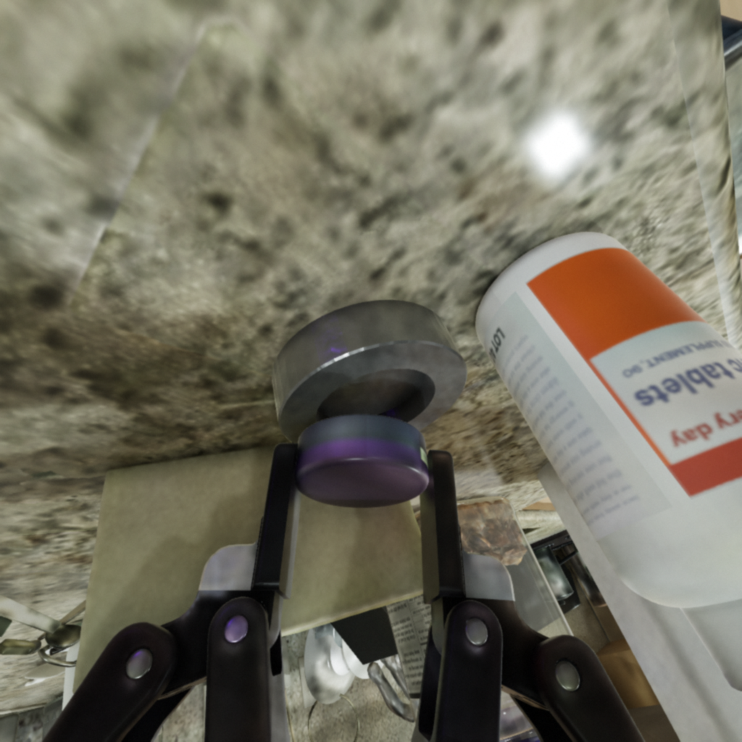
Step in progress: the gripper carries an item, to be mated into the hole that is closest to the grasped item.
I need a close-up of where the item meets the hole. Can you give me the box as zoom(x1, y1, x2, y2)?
zoom(200, 280, 510, 590)
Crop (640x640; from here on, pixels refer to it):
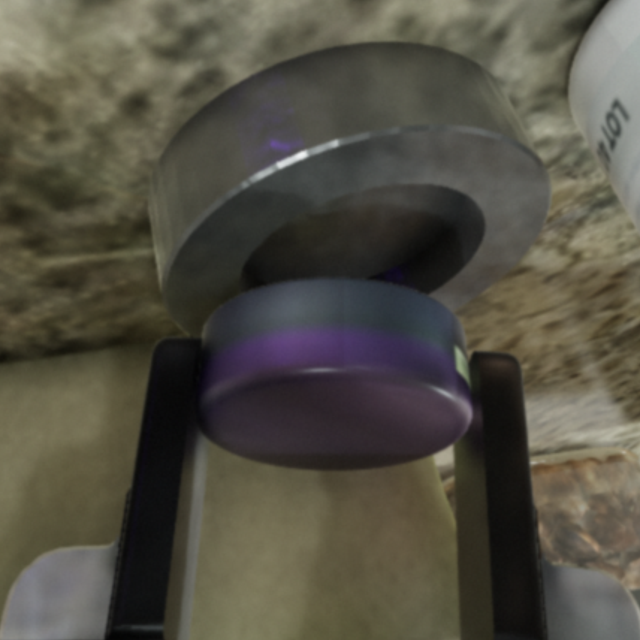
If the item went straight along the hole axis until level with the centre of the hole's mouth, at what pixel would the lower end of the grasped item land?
(315, 274)
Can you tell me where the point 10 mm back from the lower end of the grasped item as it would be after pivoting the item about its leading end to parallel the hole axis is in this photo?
(351, 403)
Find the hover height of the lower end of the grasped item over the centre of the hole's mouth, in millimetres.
12 mm
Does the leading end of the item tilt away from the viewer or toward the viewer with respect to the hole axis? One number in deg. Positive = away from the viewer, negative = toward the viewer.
+3
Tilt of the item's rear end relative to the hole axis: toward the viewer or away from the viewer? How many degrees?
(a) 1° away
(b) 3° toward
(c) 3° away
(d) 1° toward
b
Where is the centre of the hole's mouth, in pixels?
(365, 263)
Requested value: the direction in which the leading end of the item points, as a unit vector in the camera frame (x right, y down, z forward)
[0.00, -0.80, 0.60]
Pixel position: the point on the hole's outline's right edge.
(485, 225)
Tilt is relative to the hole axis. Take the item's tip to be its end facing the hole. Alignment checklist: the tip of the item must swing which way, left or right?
left
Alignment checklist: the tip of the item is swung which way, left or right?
right
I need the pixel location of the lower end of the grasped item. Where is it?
(334, 341)
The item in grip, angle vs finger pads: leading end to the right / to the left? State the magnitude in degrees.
left, 1°
